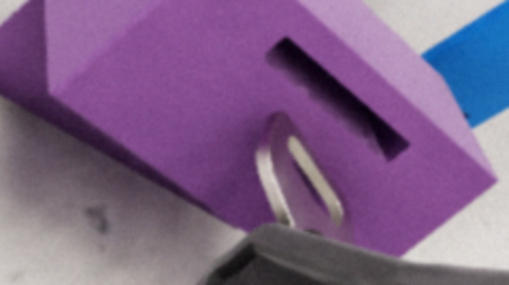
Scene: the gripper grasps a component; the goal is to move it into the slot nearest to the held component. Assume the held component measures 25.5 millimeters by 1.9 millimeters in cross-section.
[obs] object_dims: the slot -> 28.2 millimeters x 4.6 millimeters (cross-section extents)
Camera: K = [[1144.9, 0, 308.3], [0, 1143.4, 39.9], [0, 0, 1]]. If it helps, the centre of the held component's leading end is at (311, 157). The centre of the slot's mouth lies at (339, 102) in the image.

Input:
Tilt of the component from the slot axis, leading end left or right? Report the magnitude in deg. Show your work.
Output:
Leading end at (311, 157)
10 mm back along its center line: (309, 205)
If it were straight, that would be at (327, 203)
The difference has a component of 16.9 px left
At about 7.46 px/mm, that's 16.9 / 7.46 = 2.3 mm
Its tail end leans asin(2.3 / 10) = 13° that way, so its leading end points right
Final answer: right, 13°
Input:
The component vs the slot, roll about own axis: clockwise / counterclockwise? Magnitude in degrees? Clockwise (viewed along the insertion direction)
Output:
clockwise, 12°
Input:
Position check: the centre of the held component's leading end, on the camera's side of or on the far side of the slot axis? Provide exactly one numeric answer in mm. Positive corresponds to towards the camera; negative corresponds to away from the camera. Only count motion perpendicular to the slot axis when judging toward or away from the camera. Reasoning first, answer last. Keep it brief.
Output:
Leading end at (311, 157), slot at (339, 102)
Gap along the axis ≈ 1.3 mm
Pushed straight in, it lands at (309, 152)
Its miss has a component of 35.8 px away from the camera
Scale that way ≈ 5.5 px/mm
Offset = 35.8 / 5.5 = 6.5 mm
Final answer: -6.5
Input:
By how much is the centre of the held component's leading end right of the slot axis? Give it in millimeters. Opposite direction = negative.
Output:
-6.4
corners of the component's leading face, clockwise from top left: (269, 108), (281, 103), (350, 204), (338, 208)
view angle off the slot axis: 39°
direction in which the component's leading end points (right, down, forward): [0.02, -0.56, 0.83]
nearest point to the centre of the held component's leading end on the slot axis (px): (341, 108)
